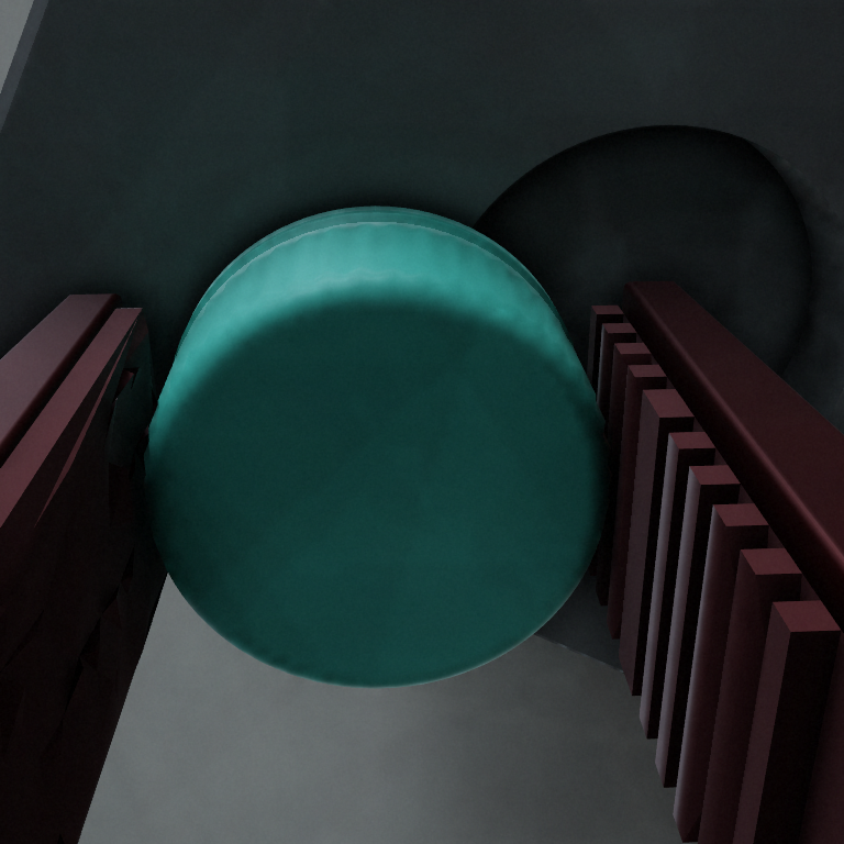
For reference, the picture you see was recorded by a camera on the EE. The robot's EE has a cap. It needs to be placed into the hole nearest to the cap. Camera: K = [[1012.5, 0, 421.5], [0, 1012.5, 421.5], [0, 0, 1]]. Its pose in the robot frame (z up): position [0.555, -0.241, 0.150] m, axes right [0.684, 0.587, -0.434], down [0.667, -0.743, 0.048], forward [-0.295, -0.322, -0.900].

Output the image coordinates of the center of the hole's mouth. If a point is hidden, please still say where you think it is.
(646, 346)
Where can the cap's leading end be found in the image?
(377, 406)
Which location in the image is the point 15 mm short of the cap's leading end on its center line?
(380, 492)
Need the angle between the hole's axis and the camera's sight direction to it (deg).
26 degrees
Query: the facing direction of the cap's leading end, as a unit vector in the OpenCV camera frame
[-0.05, -0.41, 0.91]
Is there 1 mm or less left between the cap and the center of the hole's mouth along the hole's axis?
Yes
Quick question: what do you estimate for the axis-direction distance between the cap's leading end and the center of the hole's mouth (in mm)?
0.8 mm
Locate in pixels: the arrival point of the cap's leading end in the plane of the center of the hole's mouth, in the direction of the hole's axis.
(377, 402)
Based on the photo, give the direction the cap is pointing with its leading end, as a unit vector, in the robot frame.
[-0.58, -0.02, -0.82]
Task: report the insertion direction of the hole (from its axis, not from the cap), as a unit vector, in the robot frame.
[-0.58, 0.00, -0.82]
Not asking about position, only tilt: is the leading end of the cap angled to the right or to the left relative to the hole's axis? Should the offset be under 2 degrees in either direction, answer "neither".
neither
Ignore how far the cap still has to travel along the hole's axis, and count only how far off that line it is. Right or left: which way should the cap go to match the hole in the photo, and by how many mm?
Right, 22.5 mm
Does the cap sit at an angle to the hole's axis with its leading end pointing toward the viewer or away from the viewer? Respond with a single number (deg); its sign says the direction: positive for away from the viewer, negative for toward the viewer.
1
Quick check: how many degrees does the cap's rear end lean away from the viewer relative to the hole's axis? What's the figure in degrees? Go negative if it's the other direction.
-1
